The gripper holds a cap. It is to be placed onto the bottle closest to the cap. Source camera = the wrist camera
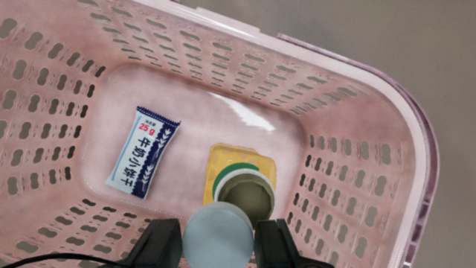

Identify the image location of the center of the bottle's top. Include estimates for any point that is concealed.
(247, 205)
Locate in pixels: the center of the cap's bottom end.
(219, 235)
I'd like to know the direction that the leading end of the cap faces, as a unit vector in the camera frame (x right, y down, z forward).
[-0.02, 0.01, 1.00]
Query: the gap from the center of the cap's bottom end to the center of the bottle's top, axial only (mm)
18
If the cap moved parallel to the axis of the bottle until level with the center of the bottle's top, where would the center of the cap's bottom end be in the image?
(218, 225)
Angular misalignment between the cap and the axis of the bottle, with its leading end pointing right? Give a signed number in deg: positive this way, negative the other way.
3
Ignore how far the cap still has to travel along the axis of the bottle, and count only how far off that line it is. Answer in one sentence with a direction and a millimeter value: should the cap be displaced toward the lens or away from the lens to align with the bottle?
It should be displaced 8 mm toward the lens.
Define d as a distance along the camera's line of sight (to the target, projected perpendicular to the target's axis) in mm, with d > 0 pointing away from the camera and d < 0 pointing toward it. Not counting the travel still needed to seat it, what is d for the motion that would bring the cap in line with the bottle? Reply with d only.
-8
